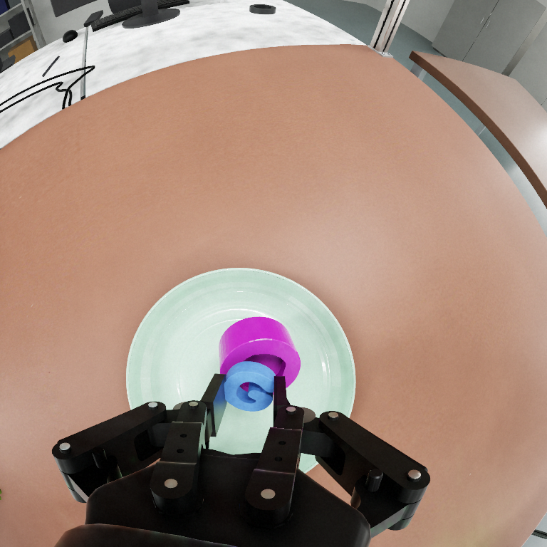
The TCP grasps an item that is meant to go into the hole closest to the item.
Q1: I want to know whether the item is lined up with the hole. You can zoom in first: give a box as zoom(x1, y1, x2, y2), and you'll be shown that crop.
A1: zoom(180, 320, 310, 450)
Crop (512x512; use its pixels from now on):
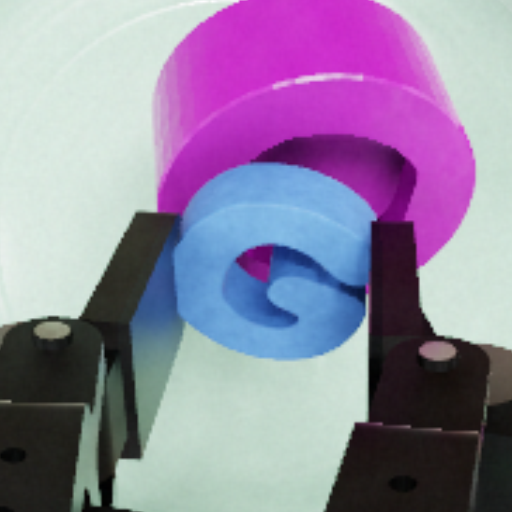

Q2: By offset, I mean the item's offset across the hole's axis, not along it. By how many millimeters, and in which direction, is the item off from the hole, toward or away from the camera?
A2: 1 mm toward the camera

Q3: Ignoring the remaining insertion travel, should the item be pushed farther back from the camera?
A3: Yes.

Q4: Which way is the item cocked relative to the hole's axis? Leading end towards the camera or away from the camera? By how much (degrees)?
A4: Away, 11 degrees

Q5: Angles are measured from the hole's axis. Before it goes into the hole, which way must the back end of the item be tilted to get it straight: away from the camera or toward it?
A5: The back end must be tilted 11° away from the camera.

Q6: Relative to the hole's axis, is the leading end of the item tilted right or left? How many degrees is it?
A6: Right, 10 degrees

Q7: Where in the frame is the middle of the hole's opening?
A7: (320, 204)

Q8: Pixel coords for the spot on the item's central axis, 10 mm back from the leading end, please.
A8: (272, 276)

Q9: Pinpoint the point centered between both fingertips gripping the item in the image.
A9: (275, 272)

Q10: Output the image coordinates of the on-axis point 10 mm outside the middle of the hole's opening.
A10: (330, 245)

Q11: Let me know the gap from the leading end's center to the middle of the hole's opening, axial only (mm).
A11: 8 mm

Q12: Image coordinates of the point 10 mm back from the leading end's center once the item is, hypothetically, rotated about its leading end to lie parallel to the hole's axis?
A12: (286, 284)

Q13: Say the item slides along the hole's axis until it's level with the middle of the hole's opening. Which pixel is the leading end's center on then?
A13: (271, 208)
